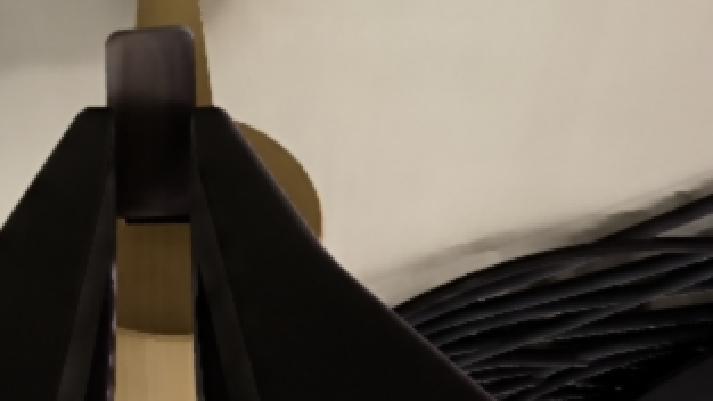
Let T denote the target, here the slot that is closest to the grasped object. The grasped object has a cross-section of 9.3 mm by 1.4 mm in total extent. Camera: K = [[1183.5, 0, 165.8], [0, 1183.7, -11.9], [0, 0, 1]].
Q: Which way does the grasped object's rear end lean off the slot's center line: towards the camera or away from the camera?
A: Away
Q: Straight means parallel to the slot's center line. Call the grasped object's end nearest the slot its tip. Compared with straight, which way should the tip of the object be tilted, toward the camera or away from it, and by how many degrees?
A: Away from the camera, 17°
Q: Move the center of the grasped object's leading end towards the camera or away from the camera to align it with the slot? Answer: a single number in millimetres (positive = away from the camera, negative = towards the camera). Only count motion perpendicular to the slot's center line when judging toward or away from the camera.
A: 9.3
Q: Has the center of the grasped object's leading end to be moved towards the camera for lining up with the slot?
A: No
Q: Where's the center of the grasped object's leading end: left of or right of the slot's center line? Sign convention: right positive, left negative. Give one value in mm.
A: -2.2
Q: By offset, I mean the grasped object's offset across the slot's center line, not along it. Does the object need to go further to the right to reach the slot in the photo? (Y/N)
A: Y
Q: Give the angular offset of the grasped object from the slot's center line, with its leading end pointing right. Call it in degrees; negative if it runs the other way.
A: 0
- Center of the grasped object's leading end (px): (153, 213)
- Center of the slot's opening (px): (174, 211)
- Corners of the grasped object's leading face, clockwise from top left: (107, 211), (198, 207), (199, 214), (107, 219)
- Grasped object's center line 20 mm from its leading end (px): (146, 30)
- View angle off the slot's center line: 42 deg
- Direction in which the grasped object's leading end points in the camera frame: [0.03, 0.93, 0.36]
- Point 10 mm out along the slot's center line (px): (172, 148)
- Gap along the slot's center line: 10.2 mm
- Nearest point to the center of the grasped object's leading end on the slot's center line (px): (172, 147)
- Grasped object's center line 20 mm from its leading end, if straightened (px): (147, 63)
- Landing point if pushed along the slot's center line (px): (155, 278)
